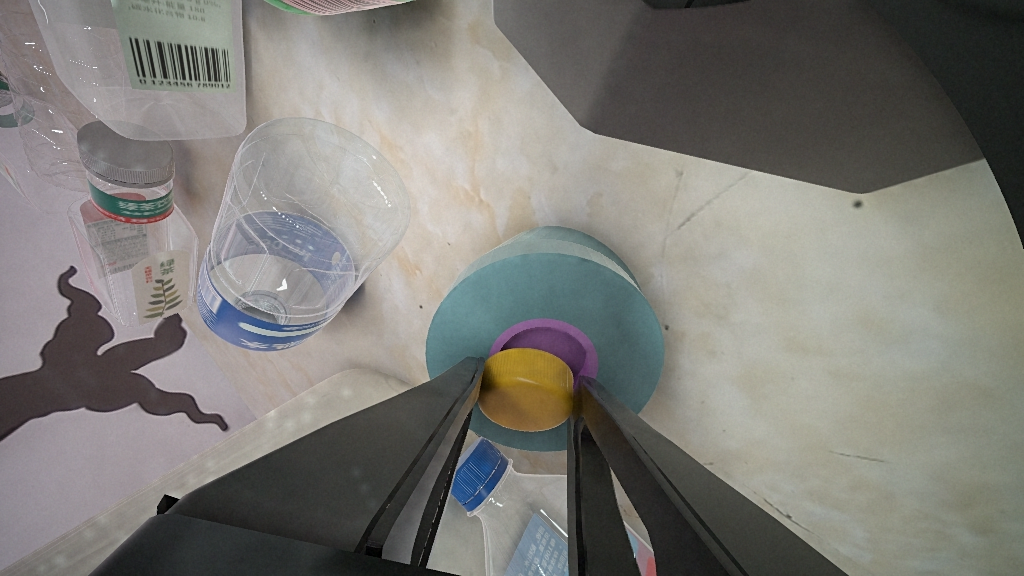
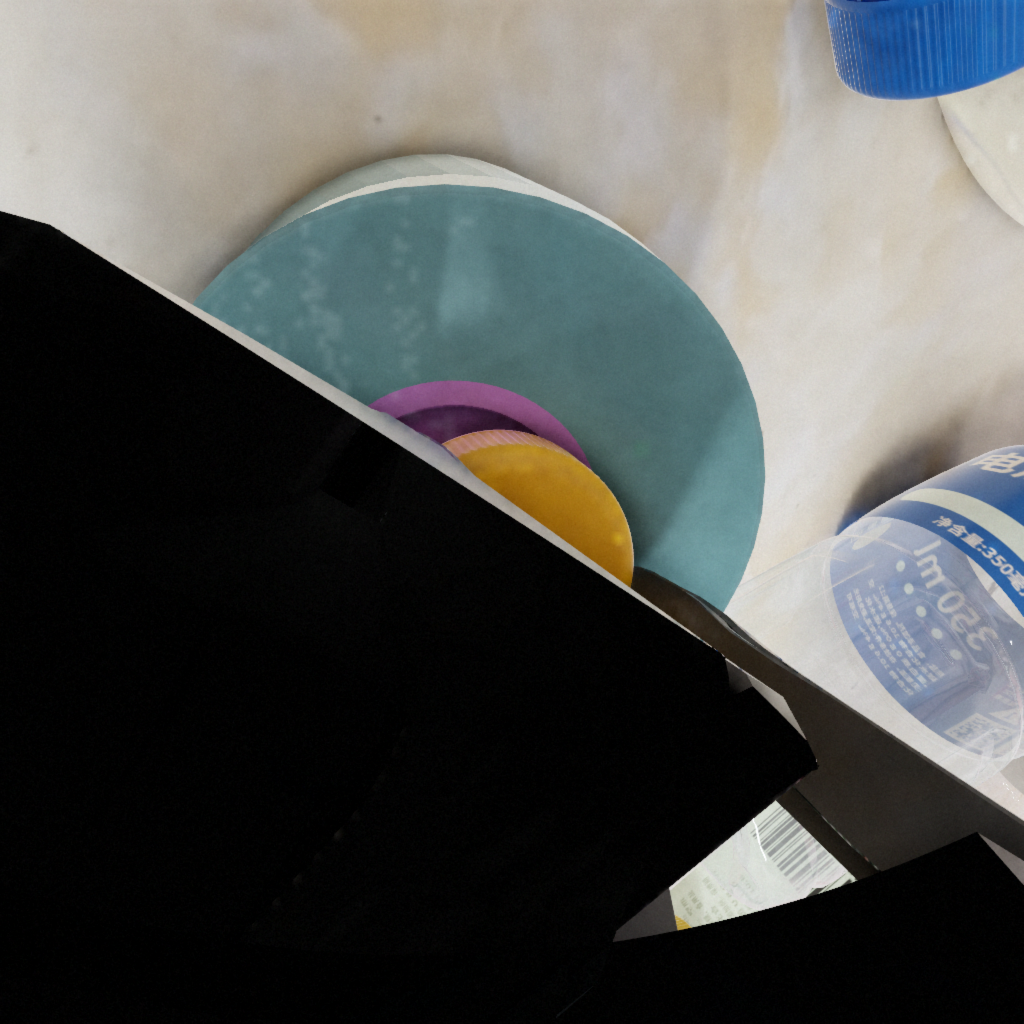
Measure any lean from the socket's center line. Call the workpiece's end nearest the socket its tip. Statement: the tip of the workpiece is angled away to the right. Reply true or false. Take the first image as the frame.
true
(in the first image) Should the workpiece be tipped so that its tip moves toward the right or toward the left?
Its tip should move toward the left.
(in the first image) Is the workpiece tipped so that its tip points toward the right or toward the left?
Its tip points toward the right.
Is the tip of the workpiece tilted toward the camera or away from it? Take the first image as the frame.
toward
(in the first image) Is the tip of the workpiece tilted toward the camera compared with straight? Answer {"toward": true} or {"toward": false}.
{"toward": true}
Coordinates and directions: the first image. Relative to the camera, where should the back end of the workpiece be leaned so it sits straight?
Toward the camera
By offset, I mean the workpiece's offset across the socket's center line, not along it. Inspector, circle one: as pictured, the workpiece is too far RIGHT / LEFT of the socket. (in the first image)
Left
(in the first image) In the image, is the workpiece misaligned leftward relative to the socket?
Yes
